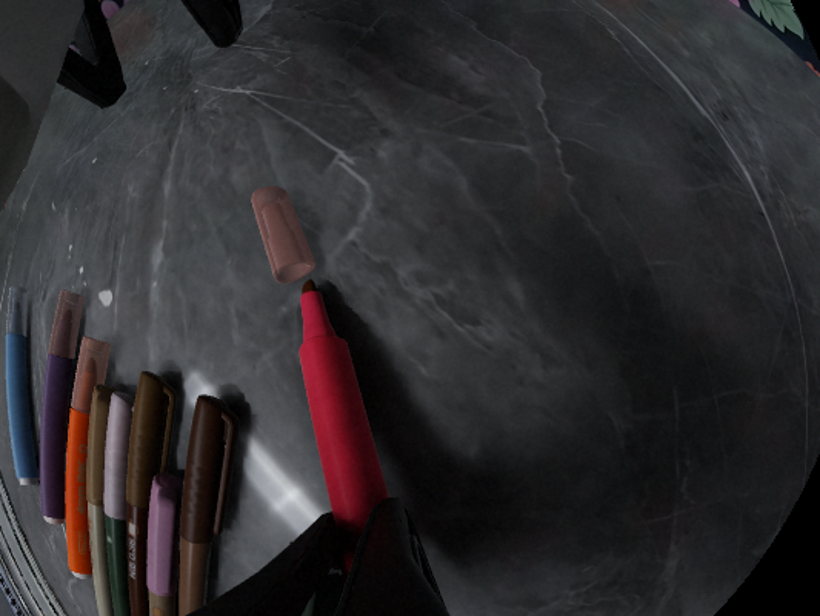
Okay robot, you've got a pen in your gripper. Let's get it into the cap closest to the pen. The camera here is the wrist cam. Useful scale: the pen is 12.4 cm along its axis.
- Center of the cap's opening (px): [294, 272]
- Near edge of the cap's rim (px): [291, 266]
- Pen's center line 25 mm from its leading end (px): [321, 342]
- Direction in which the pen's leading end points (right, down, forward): [-0.22, -0.74, 0.64]
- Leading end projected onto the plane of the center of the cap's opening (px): [304, 269]
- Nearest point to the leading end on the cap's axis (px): [297, 282]
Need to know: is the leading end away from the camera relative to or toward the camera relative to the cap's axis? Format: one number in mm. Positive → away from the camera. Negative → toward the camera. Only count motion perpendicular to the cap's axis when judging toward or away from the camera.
0.8
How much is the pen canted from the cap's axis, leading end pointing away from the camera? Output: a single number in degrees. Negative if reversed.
14
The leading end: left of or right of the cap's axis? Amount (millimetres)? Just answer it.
Right, 3.8 mm
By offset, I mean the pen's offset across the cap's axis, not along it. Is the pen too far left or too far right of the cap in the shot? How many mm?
Right, 3.8 mm
